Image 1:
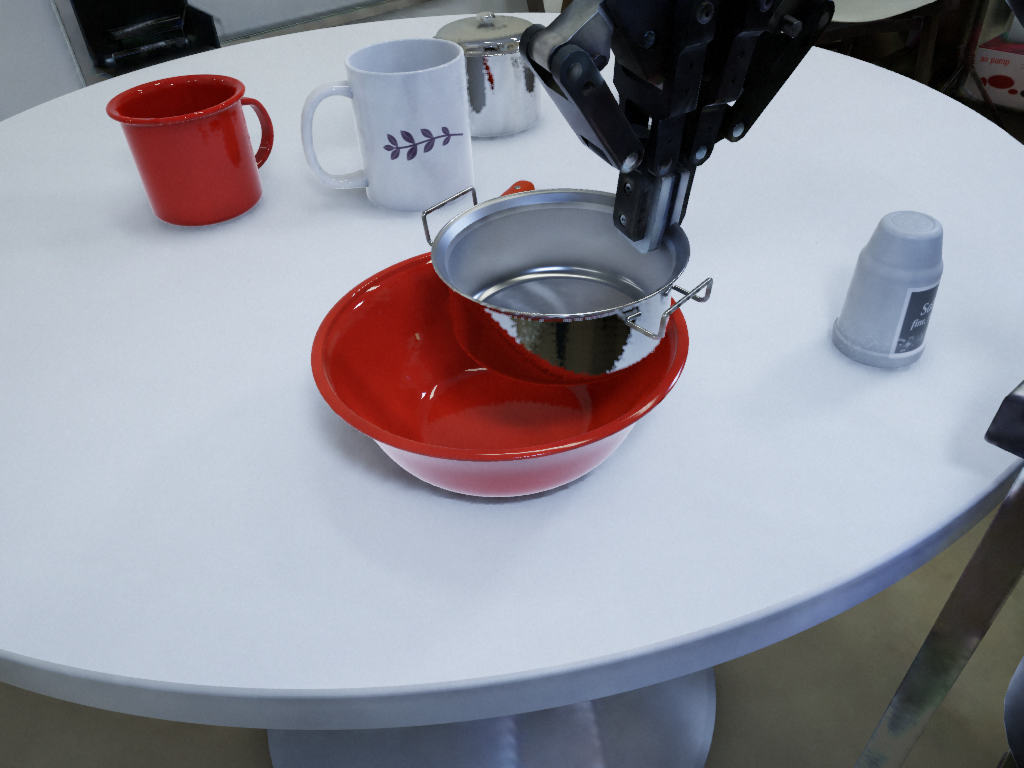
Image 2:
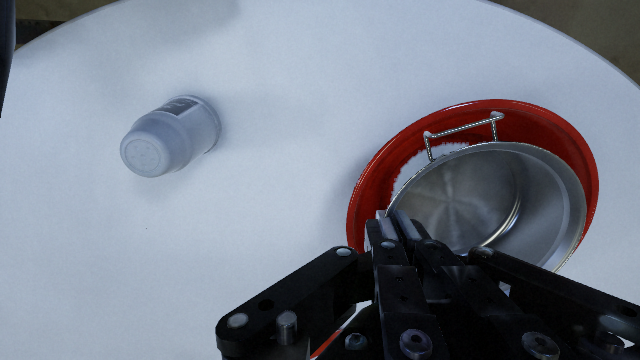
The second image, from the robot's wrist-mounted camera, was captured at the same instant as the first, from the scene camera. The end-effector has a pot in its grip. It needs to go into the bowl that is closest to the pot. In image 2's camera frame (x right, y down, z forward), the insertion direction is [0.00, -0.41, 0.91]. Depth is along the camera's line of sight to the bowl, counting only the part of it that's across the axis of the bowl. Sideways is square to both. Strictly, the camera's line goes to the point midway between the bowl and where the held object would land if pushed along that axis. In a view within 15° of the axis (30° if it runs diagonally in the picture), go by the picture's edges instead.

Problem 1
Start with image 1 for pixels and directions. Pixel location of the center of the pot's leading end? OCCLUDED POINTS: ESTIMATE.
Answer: (559, 326)
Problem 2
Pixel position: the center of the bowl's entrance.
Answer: (498, 329)
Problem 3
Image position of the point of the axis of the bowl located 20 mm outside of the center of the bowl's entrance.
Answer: (495, 290)
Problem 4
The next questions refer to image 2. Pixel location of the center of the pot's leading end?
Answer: (450, 201)
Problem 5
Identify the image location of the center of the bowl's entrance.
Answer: (468, 224)
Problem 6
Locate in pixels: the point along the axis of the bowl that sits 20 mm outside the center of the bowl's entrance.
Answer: (483, 242)
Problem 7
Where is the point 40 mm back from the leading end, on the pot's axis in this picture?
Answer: (479, 238)
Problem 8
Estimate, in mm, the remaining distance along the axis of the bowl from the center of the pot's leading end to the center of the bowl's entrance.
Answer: 6 mm
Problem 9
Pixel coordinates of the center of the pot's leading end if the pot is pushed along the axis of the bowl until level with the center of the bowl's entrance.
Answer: (446, 196)
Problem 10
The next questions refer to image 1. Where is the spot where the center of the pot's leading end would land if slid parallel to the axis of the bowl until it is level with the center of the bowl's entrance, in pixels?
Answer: (559, 338)
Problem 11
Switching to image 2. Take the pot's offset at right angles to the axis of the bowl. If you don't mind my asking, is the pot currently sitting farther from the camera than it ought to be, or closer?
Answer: closer
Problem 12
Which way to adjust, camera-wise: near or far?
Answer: Far.
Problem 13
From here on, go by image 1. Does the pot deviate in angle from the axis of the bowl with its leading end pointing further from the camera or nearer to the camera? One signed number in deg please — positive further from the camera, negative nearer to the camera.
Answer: 0
